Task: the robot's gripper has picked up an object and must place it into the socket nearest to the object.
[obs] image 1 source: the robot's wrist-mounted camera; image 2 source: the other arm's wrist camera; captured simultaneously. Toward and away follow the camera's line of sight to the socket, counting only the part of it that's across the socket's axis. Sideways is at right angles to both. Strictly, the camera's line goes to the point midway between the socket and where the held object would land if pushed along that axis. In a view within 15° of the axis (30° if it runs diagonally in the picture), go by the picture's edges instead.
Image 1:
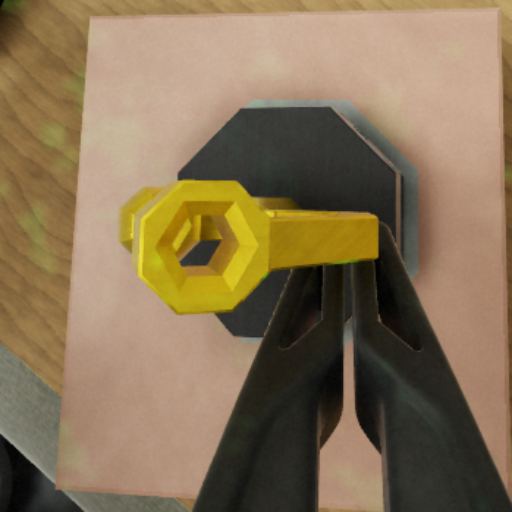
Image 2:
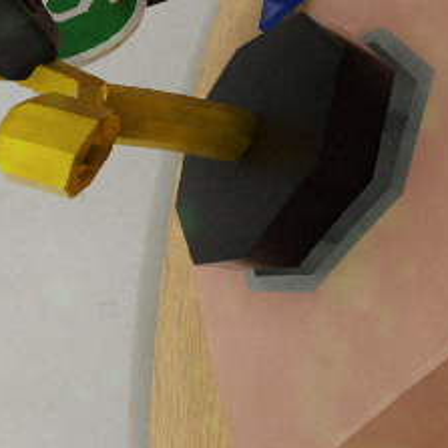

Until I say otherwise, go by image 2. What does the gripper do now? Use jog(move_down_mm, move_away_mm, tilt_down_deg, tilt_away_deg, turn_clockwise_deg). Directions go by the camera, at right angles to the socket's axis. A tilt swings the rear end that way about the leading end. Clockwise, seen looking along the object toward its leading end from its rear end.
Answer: jog(0.1, -0.3, -1, 4, 0)
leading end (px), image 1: [295, 218]
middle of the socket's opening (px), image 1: [296, 218]
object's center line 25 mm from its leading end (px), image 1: [257, 222]
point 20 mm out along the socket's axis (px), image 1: [276, 220]
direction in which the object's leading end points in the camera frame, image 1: [0.19, 0.14, 0.97]
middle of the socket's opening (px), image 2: [309, 156]
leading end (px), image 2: [291, 150]
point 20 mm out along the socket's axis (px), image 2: [200, 125]
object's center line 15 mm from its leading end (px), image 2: [211, 129]
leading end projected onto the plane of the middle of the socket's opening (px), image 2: [309, 156]
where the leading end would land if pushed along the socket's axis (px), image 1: [298, 218]
